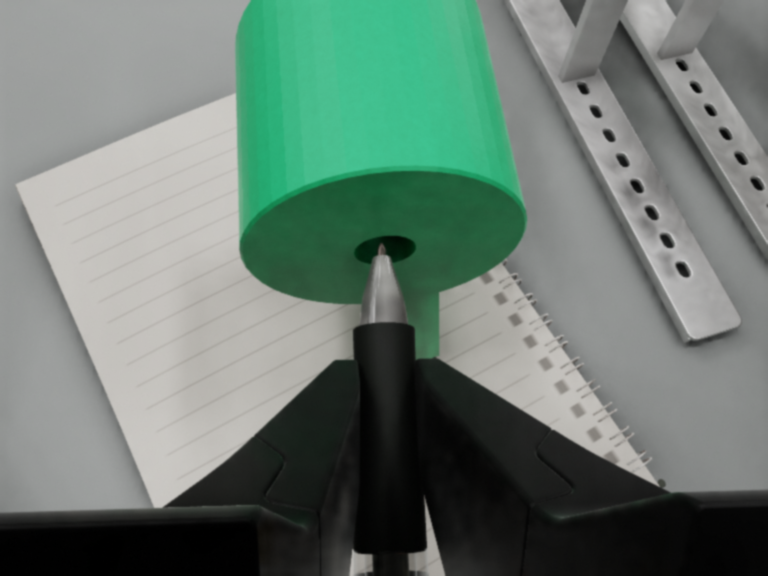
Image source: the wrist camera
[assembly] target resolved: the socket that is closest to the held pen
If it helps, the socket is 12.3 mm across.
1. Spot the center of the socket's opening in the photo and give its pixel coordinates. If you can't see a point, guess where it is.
(385, 250)
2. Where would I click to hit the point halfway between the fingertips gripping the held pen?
(379, 388)
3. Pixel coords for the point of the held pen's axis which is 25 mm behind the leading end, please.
(385, 375)
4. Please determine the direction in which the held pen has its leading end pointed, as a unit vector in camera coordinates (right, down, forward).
[-0.03, -0.95, 0.31]
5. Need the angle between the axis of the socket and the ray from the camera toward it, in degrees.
63 deg
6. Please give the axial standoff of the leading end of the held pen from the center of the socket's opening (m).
0.001 m
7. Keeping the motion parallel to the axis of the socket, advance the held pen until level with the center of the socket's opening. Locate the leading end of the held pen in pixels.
(380, 238)
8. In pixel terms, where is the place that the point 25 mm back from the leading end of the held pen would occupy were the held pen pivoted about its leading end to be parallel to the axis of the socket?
(396, 372)
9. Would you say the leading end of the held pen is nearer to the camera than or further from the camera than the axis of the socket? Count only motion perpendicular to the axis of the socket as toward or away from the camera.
nearer
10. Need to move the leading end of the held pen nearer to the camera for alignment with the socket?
no
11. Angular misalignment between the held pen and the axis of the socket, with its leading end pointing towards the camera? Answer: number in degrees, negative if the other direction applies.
5
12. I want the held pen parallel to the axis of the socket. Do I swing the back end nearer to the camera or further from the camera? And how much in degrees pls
nearer, 5 deg
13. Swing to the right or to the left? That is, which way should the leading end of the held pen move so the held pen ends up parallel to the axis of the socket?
left
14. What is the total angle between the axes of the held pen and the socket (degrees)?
7 deg
